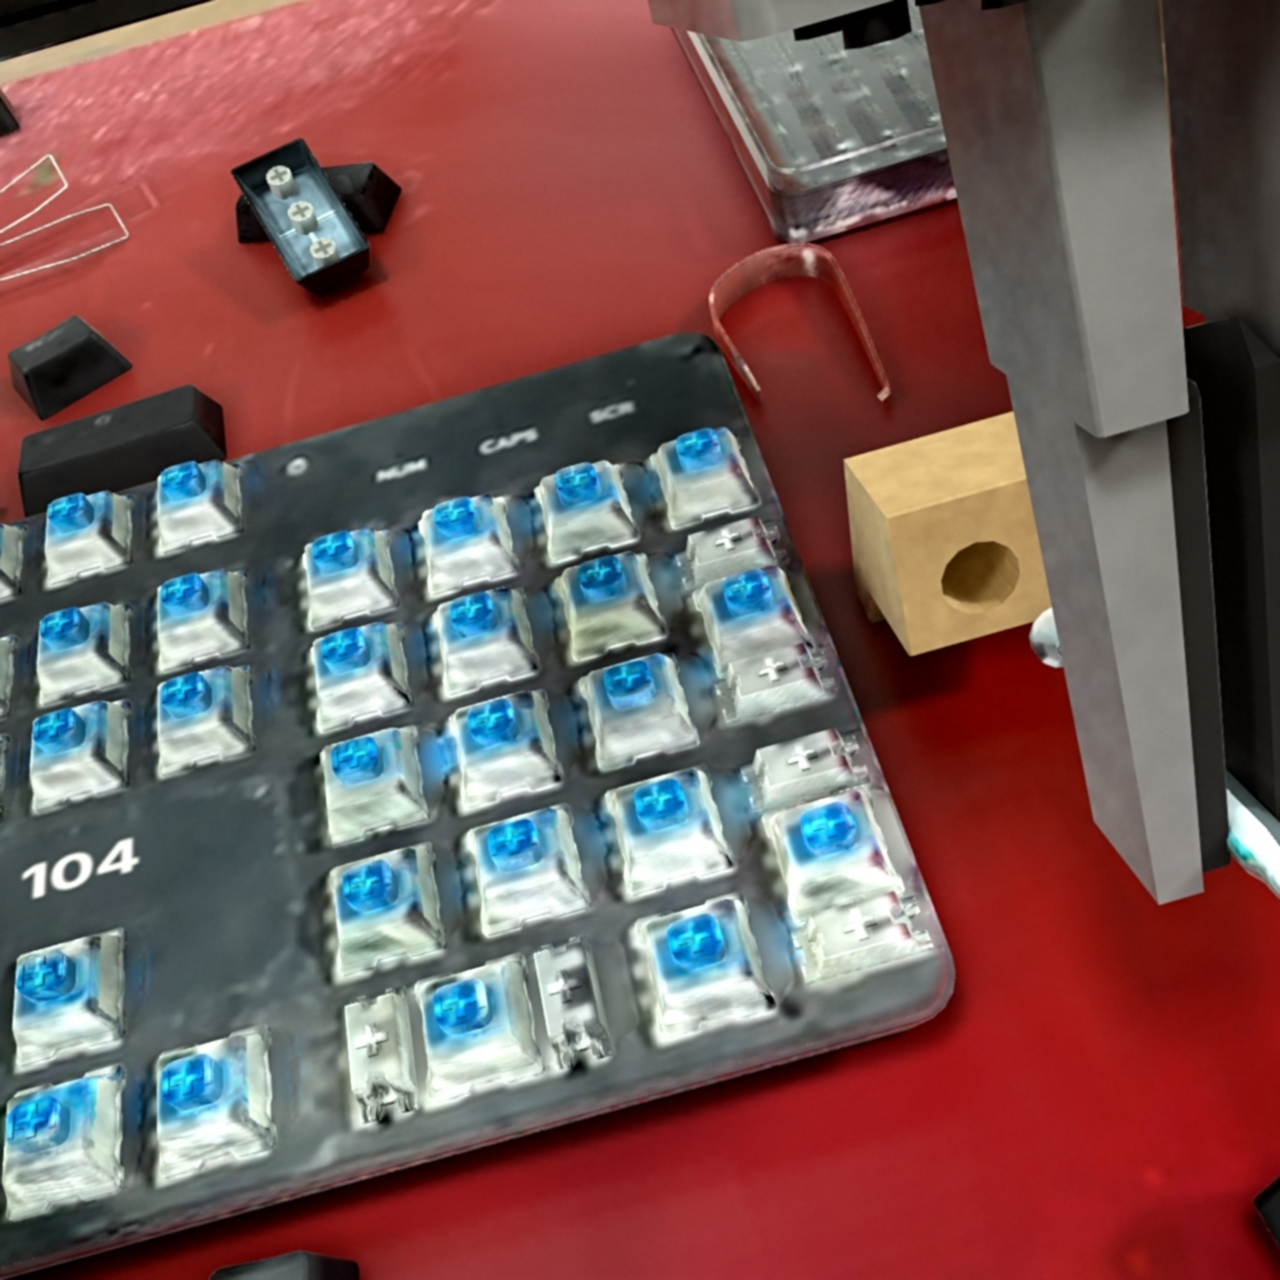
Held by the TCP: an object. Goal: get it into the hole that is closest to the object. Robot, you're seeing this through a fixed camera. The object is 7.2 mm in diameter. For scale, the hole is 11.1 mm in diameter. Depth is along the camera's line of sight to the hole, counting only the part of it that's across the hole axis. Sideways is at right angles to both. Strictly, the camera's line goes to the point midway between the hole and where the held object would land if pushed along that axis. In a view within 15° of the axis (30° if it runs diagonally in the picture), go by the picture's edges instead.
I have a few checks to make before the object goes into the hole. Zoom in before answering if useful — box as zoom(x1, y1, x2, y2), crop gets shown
zoom(770, 360, 1160, 750)
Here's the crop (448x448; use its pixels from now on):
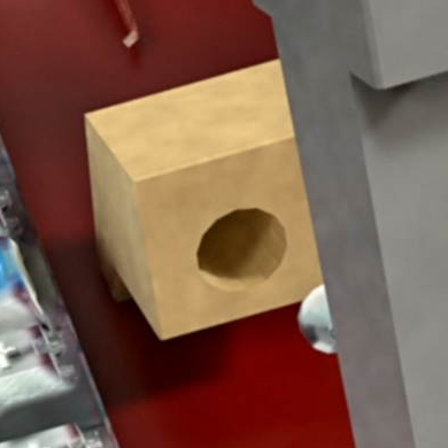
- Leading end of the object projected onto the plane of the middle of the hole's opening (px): (224, 187)
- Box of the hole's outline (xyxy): [196, 208, 286, 290]
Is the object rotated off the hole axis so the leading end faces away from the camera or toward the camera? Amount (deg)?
Away, 2°
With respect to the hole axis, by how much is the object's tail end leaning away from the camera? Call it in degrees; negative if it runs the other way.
-2
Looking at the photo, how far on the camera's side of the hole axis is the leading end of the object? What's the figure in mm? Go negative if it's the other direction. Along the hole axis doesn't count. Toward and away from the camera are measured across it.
8.4
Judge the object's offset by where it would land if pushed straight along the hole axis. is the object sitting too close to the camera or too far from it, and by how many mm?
too close to the camera, 8.4 mm
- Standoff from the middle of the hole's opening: 31.7 mm
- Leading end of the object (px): (331, 311)
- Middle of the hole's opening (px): (241, 250)
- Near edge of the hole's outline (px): (216, 219)
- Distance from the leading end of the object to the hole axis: 8.9 mm
